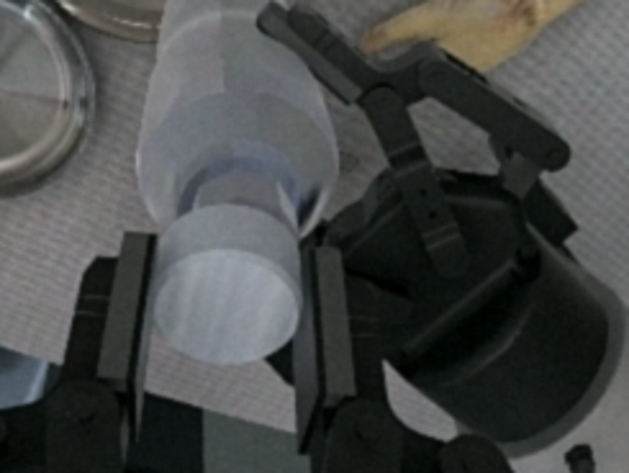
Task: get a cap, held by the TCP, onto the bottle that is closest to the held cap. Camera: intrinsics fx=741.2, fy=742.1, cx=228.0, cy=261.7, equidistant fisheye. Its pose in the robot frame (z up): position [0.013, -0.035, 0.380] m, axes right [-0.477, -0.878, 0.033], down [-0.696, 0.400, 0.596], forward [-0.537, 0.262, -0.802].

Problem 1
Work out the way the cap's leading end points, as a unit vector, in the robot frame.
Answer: [0.01, -0.07, -1.00]

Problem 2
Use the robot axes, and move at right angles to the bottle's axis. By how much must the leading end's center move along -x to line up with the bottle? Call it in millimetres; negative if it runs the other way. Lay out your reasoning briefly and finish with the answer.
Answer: Move right ≈ 3.9 mm, along [-0.42, -0.91, 0.00]
Move to the far side ≈ 2.5 mm, along [-0.91, 0.42, 0.00]
x: 3.9 × -0.42 + 2.5 × -0.91 = -3.9 mm
Answer: 3.9

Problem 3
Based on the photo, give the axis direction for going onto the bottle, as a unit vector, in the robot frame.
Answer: [0.00, 0.00, -1.00]

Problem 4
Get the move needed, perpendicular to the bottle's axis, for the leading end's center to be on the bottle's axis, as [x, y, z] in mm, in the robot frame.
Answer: [-3.9, -2.5, 0.0]
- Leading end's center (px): [228, 262]
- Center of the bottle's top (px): [244, 245]
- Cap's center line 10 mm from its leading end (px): [226, 293]
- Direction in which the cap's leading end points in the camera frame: [0.03, -0.63, 0.77]
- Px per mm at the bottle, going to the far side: 3.5
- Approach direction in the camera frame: [-0.03, -0.60, 0.80]
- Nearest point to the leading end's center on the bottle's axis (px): [246, 270]
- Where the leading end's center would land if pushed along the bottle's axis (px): [226, 237]
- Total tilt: 4°
